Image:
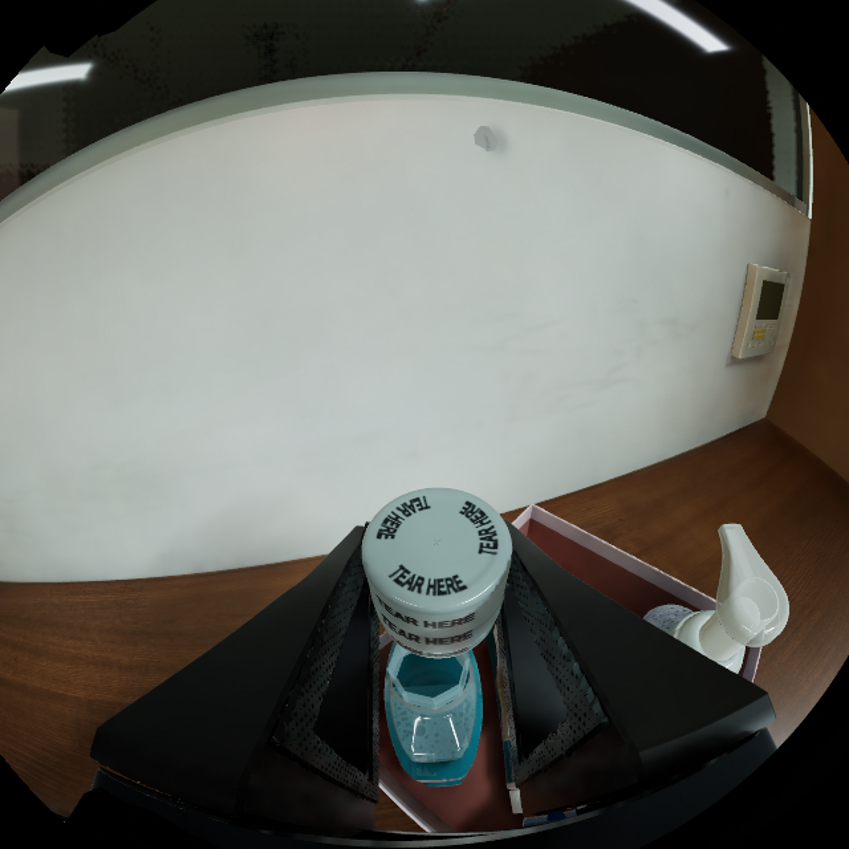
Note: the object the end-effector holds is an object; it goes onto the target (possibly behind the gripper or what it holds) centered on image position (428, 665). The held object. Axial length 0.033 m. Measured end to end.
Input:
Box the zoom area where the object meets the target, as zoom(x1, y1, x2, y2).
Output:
zoom(290, 480, 600, 790)
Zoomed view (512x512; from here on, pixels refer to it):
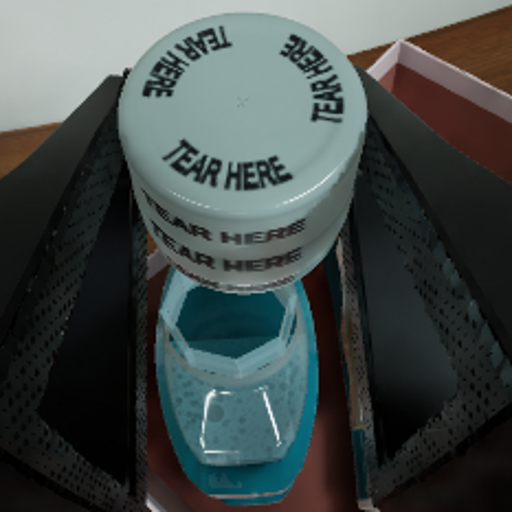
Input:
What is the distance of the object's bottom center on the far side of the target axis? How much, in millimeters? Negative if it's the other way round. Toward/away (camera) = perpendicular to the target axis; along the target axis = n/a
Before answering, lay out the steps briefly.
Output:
Bottom at (245, 205), target at (228, 304)
Gap along the axis ≈ 28.5 mm
Pushed straight on, it lands at (249, 271)
Its miss has a component of 30.9 px farther from the camera
Scale that way ≈ 4.42 px/mm
Offset = 30.9 / 4.42 = 7.0 mm
Final answer: 7.0
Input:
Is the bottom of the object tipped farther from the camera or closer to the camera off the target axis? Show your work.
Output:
If it were straight, the object would be seen about 29° from end-on
It's seen about 24° from end-on
Its tail end leans 29 - 24 = 5° closer to the camera, so its bottom points farther from the camera
Final answer: farther
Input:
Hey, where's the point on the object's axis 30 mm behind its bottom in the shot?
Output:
(242, 110)
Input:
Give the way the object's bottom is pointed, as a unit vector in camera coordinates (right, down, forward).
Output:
[0.04, 0.78, 0.62]
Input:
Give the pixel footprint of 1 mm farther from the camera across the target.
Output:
4.5
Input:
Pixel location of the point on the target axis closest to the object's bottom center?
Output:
(219, 245)
